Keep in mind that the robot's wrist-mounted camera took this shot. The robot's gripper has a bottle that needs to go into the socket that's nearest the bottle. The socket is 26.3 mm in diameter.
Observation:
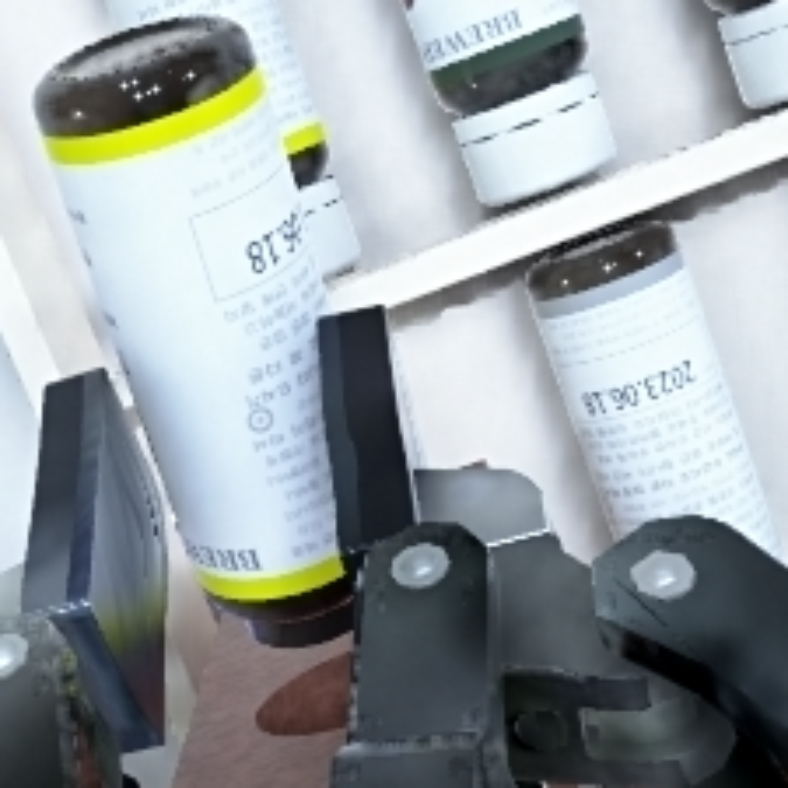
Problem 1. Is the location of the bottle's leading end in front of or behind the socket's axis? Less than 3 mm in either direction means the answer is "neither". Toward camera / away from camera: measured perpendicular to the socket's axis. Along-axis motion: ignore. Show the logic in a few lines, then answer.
Leading end at (313, 608), socket at (361, 682)
Gap along the axis ≈ 8.7 mm
Pushed straight in, it lands at (338, 674)
Its miss has a component of 15.3 px away from the viewer
Scale that way ≈ 2.6 px/mm
Offset = 15.3 / 2.6 = 5.9 mm
=> Behind
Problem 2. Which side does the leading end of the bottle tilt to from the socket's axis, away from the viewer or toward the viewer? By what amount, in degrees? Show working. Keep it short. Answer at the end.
If it were straight, the bottle would be seen about 75° from end-on
It's seen about 59° from end-on
Its tail end leans 75 - 59 = 16° toward the viewer, so its leading end points away from the viewer
=> Away, 16°
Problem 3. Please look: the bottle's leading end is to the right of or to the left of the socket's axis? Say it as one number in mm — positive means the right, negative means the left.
-2.2
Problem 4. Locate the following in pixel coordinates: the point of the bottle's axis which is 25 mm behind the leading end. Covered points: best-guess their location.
(254, 426)
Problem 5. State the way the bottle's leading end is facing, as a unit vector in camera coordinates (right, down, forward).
[0.28, 0.84, 0.46]
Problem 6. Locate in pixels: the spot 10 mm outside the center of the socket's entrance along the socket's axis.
(331, 604)
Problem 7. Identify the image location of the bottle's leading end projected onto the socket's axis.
(335, 614)
